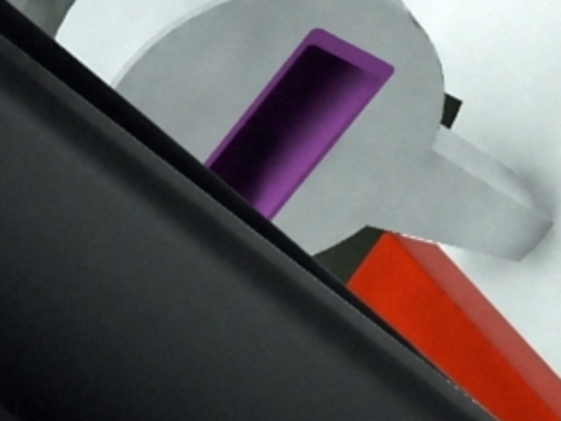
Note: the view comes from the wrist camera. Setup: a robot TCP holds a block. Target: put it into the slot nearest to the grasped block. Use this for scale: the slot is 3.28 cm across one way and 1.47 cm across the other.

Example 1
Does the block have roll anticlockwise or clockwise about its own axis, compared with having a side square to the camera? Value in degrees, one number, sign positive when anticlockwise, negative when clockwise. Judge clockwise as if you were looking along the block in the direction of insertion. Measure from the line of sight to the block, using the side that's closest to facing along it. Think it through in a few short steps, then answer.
Across its leading end, its midline runs from (291, 397) to (411, 234)
Square to the camera, that would run from (261, 386) to (435, 251)
So it's rolled about 27° anticlockwise
=> 27
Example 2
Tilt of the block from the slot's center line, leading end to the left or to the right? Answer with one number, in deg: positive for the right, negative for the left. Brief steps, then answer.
Leading end at (350, 318)
10 mm back along its center line: (391, 366)
If it were straight, that would be at (383, 370)
The difference has a component of 9.1 px to the right
At about 7.76 px/mm, that's 9.1 / 7.76 = 1.2 mm
Its tail end leans asin(1.2 / 10) = 7° that way, so its leading end points to the left
=> -7
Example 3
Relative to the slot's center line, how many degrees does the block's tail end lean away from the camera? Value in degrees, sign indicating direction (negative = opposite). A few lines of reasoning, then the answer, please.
If it were straight, the block would be seen about 53° from end-on
It's seen about 56° from end-on
Its tail end leans 56 - 53 = 3° further from the camera, so its leading end points nearer to the camera
=> 3
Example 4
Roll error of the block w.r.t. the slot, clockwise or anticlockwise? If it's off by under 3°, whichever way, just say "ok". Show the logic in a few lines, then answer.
Across its leading end, its midline runs from (291, 397) to (411, 234)
Matched to the slot, that would run from (290, 397) to (412, 235)
So it's rolled about 1° anticlockwise
=> ok
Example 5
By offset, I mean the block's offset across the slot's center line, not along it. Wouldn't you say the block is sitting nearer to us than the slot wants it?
Yes
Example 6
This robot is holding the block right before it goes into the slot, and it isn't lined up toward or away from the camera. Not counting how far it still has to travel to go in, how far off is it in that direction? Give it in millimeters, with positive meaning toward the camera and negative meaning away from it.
+3.7 mm
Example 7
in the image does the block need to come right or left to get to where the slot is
right
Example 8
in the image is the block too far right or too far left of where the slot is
too far left
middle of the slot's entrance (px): (281, 141)
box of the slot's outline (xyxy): [177, 41, 381, 230]
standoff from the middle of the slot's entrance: 37.6 mm
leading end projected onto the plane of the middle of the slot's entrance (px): (240, 142)
